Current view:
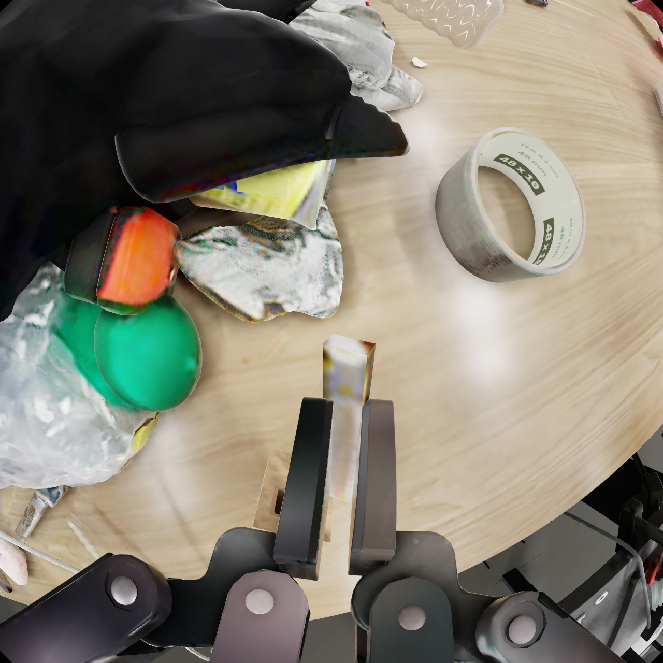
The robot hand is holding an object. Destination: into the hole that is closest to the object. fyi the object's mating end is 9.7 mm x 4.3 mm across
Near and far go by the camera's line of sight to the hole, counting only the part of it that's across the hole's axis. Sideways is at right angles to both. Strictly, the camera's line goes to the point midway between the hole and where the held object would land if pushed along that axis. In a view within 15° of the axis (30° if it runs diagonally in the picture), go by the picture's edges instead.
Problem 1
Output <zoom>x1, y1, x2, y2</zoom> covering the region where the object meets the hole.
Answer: <zoom>230, 380, 430, 580</zoom>
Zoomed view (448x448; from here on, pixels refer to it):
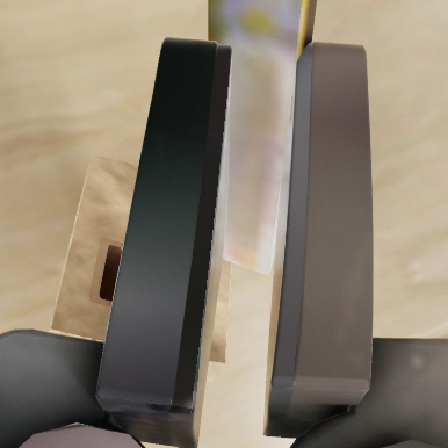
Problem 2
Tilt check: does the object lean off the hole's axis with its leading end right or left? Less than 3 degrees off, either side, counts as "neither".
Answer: right
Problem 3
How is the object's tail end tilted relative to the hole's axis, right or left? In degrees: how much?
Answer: 14 degrees left
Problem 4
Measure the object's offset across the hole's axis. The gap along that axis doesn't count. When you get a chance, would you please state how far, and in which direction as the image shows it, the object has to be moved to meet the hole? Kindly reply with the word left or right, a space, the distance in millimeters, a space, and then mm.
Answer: left 10.1 mm
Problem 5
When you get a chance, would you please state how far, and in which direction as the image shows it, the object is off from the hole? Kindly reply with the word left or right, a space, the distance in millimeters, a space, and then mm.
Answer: right 10.1 mm
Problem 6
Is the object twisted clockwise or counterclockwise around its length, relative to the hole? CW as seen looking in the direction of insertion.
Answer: clockwise
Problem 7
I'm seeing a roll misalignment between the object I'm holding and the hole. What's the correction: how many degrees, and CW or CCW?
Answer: 23° CCW
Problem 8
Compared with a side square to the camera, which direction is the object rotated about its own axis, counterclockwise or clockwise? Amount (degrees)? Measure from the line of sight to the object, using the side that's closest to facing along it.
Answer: 23 degrees clockwise
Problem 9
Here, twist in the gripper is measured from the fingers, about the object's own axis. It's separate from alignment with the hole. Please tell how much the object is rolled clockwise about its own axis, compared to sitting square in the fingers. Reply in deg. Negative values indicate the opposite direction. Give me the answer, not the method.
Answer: 22
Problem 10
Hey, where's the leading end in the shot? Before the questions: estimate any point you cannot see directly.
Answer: (244, 255)
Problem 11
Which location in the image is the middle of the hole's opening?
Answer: (152, 281)
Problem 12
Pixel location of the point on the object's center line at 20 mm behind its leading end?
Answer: (248, 175)
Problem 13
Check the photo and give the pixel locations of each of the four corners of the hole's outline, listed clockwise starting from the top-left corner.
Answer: (108, 244), (203, 264), (198, 318), (98, 298)
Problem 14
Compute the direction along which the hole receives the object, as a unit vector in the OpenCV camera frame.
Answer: [-0.26, 0.82, 0.50]
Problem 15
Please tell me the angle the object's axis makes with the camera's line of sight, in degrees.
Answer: 30
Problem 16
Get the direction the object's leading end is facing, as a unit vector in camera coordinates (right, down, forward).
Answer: [-0.01, 0.86, 0.52]
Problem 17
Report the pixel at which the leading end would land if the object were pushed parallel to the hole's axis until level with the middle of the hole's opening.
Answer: (219, 294)
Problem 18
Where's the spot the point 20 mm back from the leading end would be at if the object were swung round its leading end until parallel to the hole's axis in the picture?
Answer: (290, 178)
